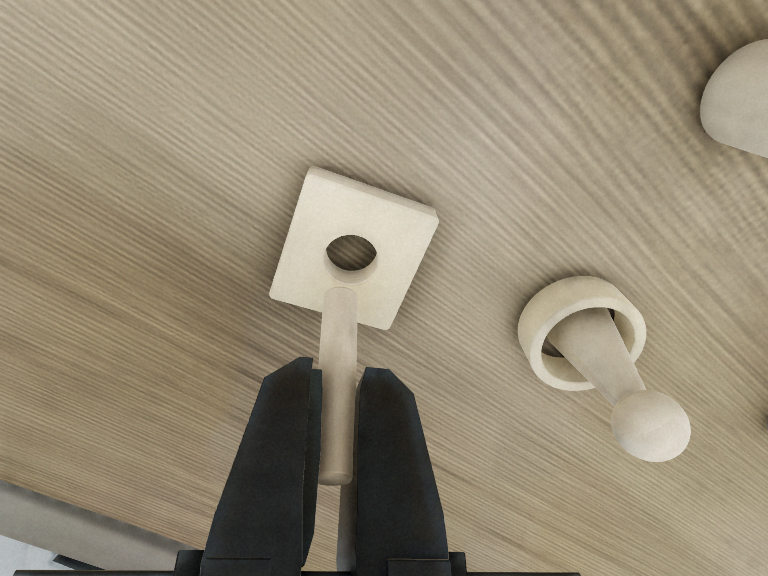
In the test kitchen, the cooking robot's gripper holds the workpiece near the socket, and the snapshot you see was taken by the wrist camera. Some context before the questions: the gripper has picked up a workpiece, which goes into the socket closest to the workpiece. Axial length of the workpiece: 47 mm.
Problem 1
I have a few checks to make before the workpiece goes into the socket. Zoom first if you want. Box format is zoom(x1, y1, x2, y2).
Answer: zoom(210, 160, 530, 480)
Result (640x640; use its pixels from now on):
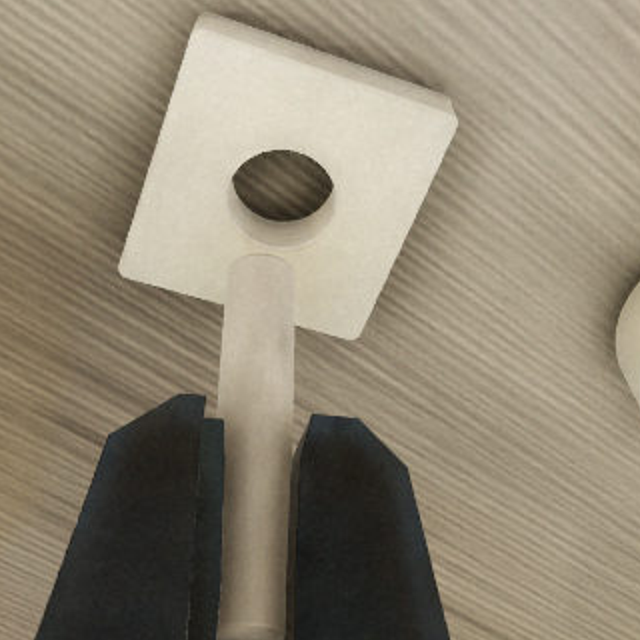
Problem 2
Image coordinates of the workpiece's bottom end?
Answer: (261, 271)
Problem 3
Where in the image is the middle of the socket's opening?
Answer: (281, 201)
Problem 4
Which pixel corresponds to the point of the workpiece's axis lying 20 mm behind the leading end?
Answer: (255, 407)
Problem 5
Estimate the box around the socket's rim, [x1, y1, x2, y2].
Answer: [227, 151, 335, 249]
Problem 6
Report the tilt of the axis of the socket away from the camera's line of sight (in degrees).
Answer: 26°
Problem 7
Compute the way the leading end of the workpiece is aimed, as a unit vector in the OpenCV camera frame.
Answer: [-0.02, -0.80, 0.60]
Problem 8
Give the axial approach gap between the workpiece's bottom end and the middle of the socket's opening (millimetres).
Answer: 29.8 mm
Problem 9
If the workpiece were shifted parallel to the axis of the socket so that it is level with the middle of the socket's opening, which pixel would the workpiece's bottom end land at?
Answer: (270, 177)
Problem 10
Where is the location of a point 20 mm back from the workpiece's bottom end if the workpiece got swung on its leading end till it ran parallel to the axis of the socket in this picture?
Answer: (253, 360)
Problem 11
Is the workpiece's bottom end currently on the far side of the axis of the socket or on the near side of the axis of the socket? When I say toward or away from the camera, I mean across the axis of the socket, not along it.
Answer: near side
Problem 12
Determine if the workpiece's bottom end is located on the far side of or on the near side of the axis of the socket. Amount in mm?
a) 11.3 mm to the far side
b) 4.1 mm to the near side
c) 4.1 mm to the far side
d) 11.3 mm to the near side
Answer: b
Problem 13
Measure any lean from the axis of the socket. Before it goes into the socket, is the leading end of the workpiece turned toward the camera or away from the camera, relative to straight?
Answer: toward
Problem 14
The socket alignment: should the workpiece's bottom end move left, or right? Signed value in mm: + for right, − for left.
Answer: 2.2
